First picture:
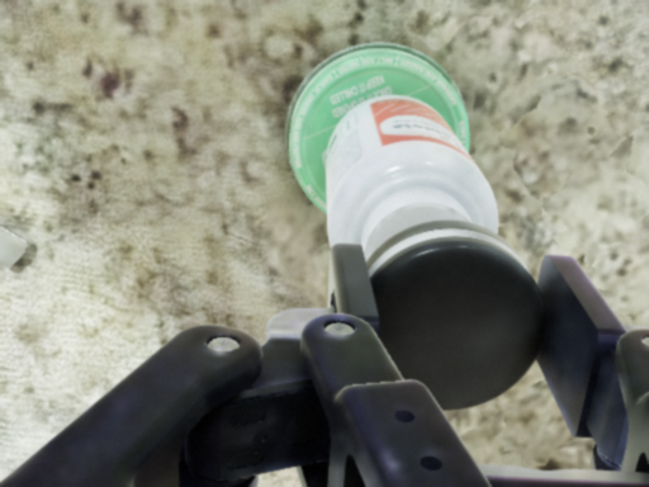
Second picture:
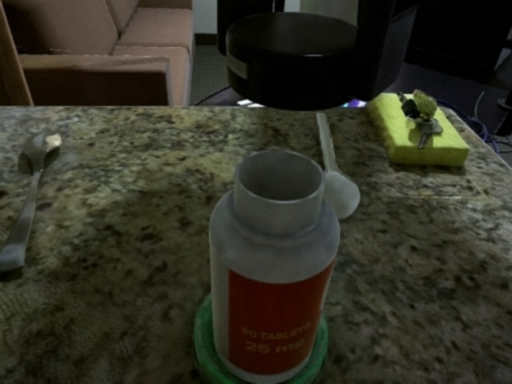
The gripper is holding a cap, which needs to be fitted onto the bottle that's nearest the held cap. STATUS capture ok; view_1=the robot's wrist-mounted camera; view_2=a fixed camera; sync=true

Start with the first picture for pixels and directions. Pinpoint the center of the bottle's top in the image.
[423, 259]
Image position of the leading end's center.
[441, 301]
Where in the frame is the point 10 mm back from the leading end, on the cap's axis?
[448, 323]
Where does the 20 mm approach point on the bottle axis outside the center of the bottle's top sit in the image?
[433, 290]
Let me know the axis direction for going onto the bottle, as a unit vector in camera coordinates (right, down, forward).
[-0.01, -0.36, 0.93]
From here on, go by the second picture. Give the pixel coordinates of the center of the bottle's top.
[279, 173]
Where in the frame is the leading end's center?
[293, 80]
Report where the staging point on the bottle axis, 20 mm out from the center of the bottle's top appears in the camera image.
[285, 122]
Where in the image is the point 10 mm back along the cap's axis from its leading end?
[297, 46]
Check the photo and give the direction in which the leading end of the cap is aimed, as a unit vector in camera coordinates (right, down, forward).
[-0.03, 0.77, 0.64]
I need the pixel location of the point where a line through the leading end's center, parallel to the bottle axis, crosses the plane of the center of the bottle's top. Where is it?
[283, 169]
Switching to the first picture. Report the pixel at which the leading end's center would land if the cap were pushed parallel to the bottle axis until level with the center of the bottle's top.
[422, 248]
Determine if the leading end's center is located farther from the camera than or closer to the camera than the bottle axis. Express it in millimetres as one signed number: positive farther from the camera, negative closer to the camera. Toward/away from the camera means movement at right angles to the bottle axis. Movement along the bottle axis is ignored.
-3
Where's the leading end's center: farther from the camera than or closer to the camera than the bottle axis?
closer
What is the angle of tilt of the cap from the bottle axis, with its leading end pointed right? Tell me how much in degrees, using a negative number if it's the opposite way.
0.6
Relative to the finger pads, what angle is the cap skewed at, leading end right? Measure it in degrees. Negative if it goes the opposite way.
0.1
